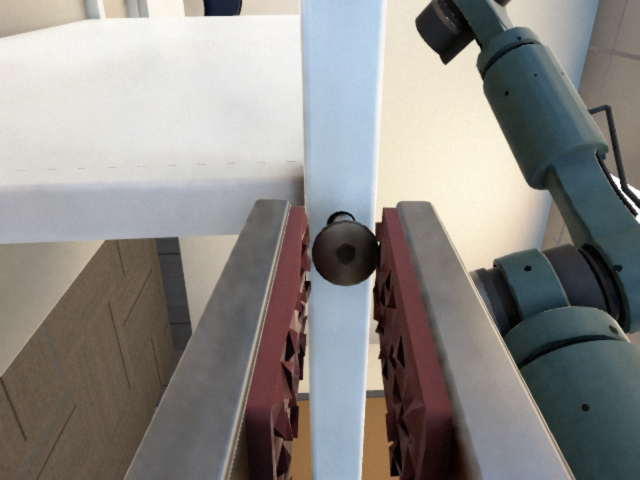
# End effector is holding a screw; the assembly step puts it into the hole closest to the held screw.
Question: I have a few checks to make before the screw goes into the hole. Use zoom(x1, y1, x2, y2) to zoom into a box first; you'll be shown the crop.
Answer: zoom(180, 150, 430, 400)
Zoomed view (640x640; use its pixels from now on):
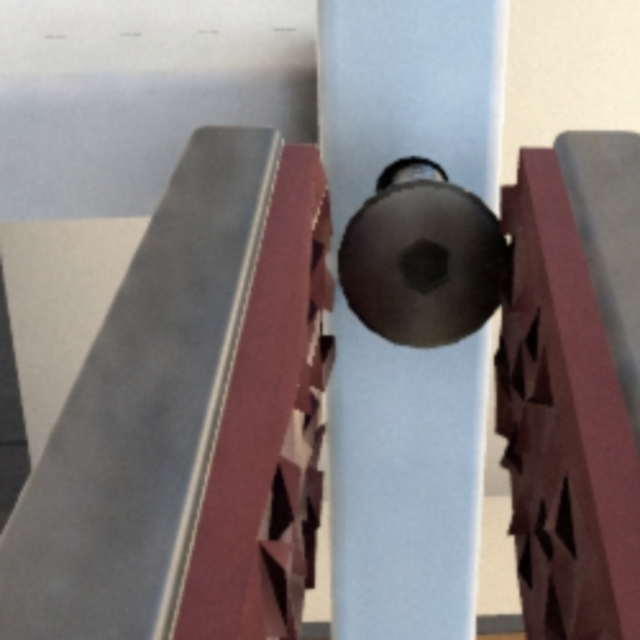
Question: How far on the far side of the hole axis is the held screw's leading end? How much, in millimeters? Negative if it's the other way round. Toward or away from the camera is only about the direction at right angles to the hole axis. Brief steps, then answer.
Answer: Leading end at [417, 192], hole at [412, 190]
Gap along the axis ≈ 5.4 mm
Pushed straight in, it lands at [411, 162]
Its miss has a component of 27.2 px toward the camera
Scale that way ≈ 10.51 px/mm
Offset = 27.2 / 10.51 = 2.6 mm
Answer: -2.6
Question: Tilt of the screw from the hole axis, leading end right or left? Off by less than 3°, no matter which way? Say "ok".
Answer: ok
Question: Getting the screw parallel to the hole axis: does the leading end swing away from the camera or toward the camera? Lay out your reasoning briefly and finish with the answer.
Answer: If it were straight, the screw would be seen about 28° from end-on
It's seen about 10° from end-on
Its rear end leans 28 - 10 = 18° toward the camera, so its leading end points away from the camera
Answer: Toward
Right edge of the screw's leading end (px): [446, 186]
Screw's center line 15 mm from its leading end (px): [420, 230]
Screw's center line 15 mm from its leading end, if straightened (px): [438, 292]
